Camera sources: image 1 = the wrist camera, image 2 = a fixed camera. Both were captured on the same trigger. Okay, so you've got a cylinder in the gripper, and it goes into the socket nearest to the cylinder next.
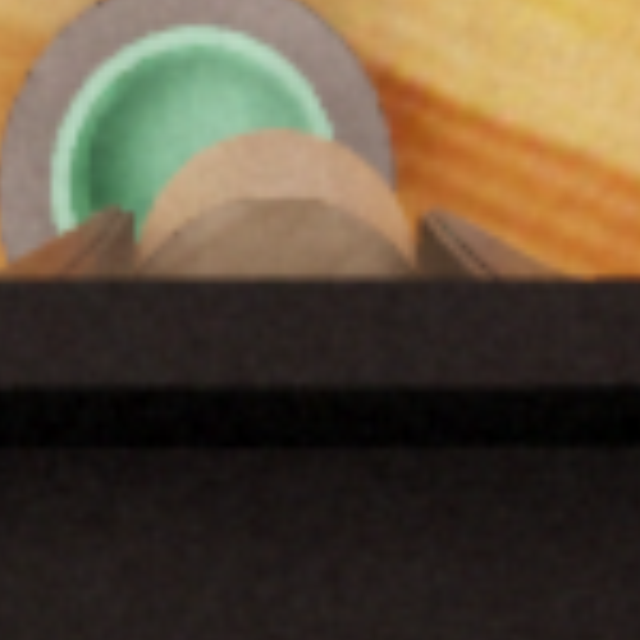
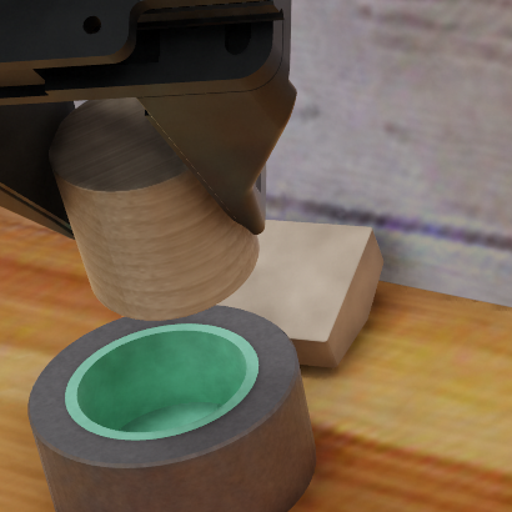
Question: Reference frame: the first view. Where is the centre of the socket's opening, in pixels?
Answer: (195, 177)
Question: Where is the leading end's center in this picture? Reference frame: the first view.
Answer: (276, 276)
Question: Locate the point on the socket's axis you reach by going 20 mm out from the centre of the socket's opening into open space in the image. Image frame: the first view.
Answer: (185, 190)
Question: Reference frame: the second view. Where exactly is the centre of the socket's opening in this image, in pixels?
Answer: (161, 379)
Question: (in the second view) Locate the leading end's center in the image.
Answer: (174, 262)
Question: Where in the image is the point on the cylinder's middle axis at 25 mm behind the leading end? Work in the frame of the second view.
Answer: (142, 151)
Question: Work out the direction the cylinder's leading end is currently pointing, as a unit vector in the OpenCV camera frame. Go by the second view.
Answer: [0.23, 0.74, 0.63]
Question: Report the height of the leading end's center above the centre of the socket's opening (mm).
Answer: 30.9 mm
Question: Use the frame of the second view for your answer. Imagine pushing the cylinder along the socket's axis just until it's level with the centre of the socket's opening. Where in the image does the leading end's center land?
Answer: (207, 403)
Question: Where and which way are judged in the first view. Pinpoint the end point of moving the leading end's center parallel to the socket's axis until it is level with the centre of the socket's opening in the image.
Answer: (278, 243)
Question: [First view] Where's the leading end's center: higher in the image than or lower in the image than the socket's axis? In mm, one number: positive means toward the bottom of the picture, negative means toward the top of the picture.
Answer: +7.8
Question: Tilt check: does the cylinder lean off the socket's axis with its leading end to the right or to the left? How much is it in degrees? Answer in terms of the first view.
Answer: 0°
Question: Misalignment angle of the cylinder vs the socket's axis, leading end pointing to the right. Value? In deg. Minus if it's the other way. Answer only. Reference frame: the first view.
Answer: 0
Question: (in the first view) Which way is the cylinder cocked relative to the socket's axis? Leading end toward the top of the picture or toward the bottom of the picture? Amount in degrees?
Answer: Up, 9°
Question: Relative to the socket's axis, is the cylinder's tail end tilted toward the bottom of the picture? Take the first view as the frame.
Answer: Yes
